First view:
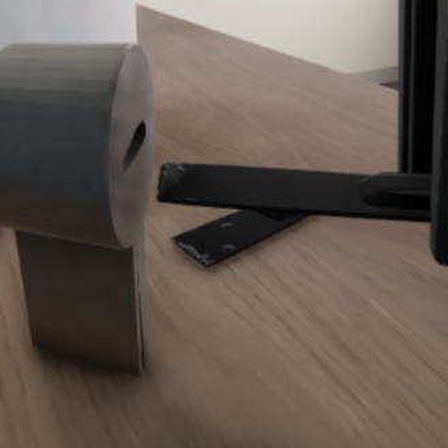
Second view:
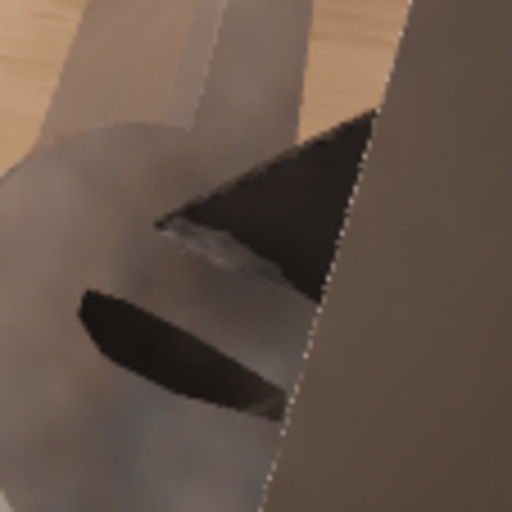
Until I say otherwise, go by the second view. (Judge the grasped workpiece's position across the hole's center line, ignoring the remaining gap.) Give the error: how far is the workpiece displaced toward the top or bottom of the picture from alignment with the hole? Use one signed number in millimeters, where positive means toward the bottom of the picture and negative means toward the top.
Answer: -4.2 mm
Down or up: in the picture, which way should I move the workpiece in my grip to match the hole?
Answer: down
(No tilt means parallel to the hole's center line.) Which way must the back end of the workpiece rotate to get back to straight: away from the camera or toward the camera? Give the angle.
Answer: Away from the camera, 2.7°
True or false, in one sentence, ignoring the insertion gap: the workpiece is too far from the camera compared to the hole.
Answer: True, it is too far from the camera.
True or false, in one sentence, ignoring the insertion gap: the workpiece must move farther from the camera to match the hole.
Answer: False, it must not move farther from the camera.
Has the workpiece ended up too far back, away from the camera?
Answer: Yes
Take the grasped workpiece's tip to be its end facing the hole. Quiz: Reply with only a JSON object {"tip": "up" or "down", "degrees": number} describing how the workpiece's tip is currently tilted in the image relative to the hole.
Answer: {"tip": "up", "degrees": 2.5}
